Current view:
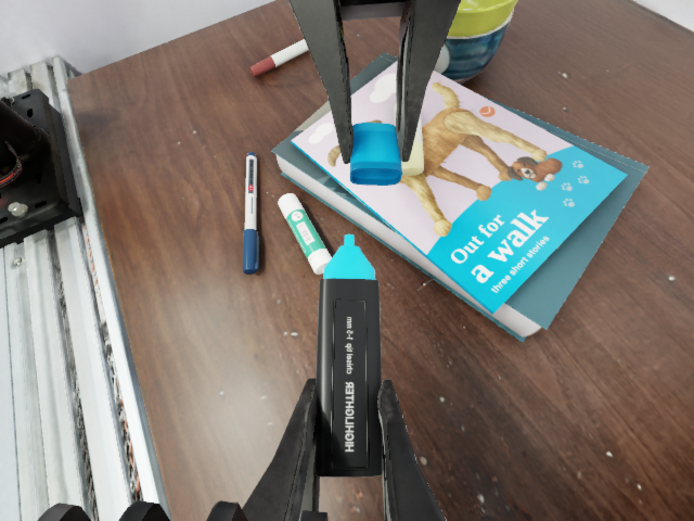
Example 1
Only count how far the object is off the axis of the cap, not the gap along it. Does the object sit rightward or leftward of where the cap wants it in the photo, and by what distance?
Leftward, 14 mm
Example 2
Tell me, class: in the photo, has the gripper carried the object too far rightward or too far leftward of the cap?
It has carried it too far leftward.
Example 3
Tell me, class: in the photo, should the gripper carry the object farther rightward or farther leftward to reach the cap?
It should carry it farther rightward.
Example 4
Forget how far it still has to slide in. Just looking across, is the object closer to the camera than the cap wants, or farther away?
farther away
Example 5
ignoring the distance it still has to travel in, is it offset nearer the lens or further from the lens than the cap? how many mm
further from the lens, 3 mm
